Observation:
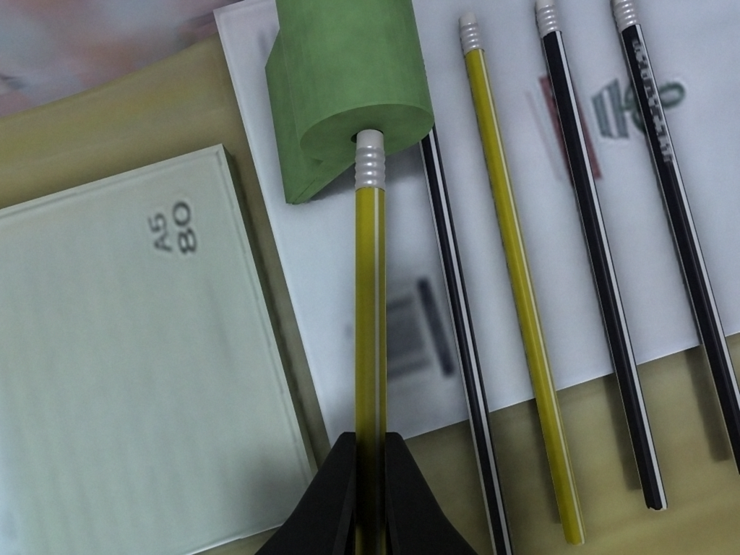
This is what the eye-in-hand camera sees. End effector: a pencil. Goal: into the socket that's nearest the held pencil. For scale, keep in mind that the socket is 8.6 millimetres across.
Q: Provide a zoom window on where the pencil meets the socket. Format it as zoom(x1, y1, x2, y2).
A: zoom(280, 70, 480, 270)
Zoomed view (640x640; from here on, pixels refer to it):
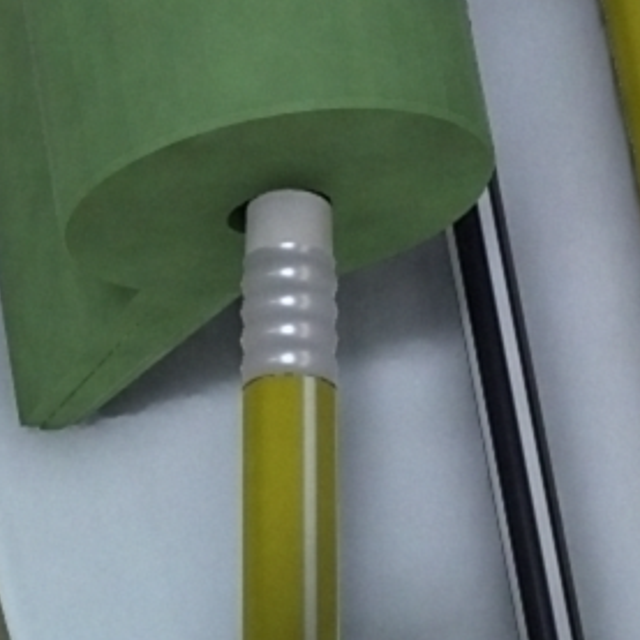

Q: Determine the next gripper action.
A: Swing the pencil's back end 9 deg right and 4 deg to the far side, pivoting on its leading end. Shift the pencil 0.9 mm left and 4.2 mm to the far side. Then guide it straight in.

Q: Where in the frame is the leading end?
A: (289, 202)

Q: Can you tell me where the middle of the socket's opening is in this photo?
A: (279, 213)

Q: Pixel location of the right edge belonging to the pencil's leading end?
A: (331, 201)

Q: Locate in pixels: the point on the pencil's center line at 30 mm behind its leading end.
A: (290, 579)

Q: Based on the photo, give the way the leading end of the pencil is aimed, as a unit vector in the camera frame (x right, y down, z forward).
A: [0.00, -0.99, 0.17]

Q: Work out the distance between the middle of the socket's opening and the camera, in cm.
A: 13.0 cm

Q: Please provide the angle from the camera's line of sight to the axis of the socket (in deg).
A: 68 deg

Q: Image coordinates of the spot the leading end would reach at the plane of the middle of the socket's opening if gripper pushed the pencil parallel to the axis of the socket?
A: (286, 190)
